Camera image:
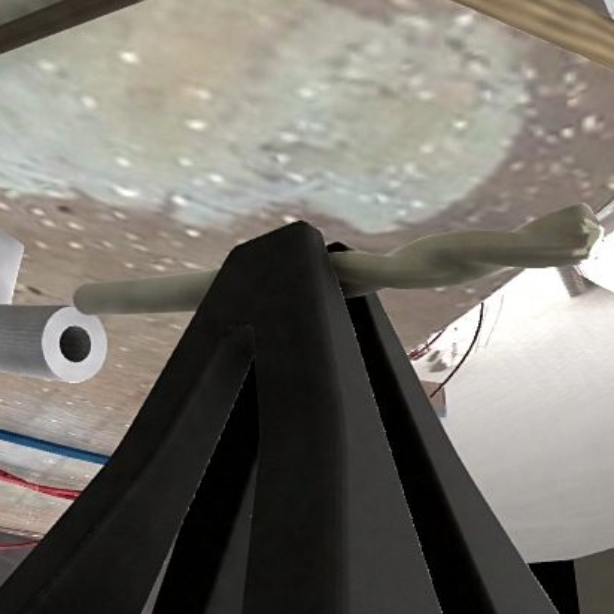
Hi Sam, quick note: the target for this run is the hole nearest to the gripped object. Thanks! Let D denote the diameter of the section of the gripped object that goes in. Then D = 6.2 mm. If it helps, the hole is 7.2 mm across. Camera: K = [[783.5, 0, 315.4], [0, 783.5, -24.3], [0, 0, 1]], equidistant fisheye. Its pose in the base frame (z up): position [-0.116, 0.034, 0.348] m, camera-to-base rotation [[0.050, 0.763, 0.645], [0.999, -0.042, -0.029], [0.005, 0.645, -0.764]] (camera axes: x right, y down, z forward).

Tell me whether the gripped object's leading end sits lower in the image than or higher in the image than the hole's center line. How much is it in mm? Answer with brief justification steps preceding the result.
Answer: Leading end at (87, 299), hole at (75, 344)
Gap along the axis ≈ 4.6 mm
Pushed straight in, it lands at (73, 299)
Its miss has a component of 44.9 px toward the top of the picture
Scale that way ≈ 5.12 px/mm
Offset = 44.9 / 5.12 = 8.8 mm
So: 8.8 mm higher
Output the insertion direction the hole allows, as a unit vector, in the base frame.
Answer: [0.56, -0.80, -0.23]
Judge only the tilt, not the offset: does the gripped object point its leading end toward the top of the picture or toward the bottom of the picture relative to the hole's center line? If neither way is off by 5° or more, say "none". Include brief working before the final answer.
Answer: Leading end at (87, 299)
50 mm back along its center line: (265, 284)
If it were straight, that would be at (287, 289)
The difference has a component of 4.7 px toward the top of the picture
At about 6.98 px/mm, that's 4.7 / 6.98 = 0.7 mm
Its tail end leans asin(0.7 / 50) = 1° that way, so its leading end points toward the bottom of the picture
So: none
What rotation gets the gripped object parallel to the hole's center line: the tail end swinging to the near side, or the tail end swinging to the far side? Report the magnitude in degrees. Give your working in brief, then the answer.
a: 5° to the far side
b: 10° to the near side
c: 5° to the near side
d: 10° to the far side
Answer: If it were straight, the gripped object would be seen about 34° from end-on
It's seen about 29° from end-on
Its tail end leans 34 - 29 = 5° to the near side, so its leading end points to the far side
So: a
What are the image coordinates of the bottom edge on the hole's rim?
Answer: (75, 362)
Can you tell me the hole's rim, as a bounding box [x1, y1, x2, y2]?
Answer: [59, 325, 91, 362]
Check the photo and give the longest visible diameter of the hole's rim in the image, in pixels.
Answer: 37
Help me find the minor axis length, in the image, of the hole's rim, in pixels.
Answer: 32
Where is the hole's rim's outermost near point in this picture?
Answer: (59, 343)
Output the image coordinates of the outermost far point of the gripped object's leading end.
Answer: (101, 299)
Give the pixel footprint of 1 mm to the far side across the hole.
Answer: 4.4
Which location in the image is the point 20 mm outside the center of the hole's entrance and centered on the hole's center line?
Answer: (139, 347)
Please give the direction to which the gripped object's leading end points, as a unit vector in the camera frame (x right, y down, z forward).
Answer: [-0.71, 0.35, 0.61]
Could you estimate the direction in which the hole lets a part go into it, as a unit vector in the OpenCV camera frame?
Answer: [-0.77, 0.31, 0.56]
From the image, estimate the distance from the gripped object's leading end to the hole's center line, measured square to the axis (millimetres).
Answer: 8.8
